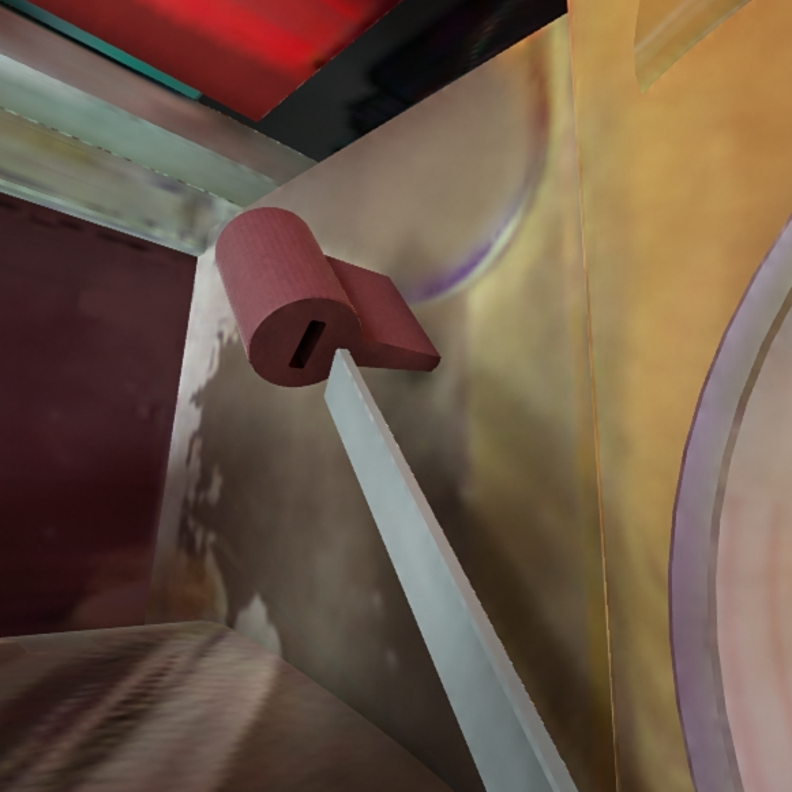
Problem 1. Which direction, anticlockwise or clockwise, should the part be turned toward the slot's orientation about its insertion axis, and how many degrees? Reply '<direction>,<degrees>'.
clockwise,9
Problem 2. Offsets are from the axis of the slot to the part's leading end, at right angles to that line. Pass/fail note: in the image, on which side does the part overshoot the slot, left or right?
Right
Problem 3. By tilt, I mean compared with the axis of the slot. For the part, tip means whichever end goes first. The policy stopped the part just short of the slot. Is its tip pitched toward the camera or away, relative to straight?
Its tip is pitched away from the camera.
